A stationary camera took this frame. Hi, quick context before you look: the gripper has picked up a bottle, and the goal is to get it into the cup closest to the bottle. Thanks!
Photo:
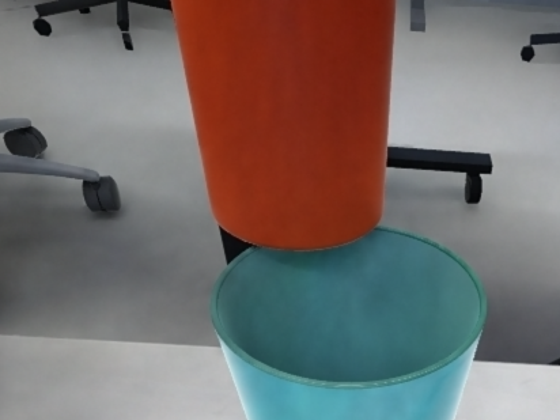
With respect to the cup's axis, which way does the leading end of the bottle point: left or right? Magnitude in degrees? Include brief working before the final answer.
Leading end at (299, 210)
30 mm back along its center line: (288, 34)
If it were straight, that would be at (284, 34)
The difference has a component of 4.4 px right
At about 6.32 px/mm, that's 4.4 / 6.32 = 0.7 mm
Its top leans asin(0.7 / 30) = 1° that way, so its leading end points left
=> Left, 1°
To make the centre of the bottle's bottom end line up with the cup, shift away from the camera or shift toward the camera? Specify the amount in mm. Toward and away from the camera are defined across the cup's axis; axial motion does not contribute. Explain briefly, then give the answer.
Leading end at (299, 210), cup at (351, 290)
Gap along the axis ≈ 1.9 mm
Pushed straight in, it lands at (300, 219)
Its miss has a component of 72.0 px away from the camera
Scale that way ≈ 2.83 px/mm
Offset = 72.0 / 2.83 = 25.4 mm
=> Toward, 25.4 mm
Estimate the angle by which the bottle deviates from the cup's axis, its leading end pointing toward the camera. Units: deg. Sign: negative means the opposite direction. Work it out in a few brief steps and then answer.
If it were straight, the bottle would be seen about 63° from end-on
It's seen about 64° from end-on
Its top leans 64 - 63 = 1° away from the camera, so its leading end points toward the camera
=> 1
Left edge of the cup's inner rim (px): (217, 294)
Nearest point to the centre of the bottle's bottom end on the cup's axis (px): (351, 281)
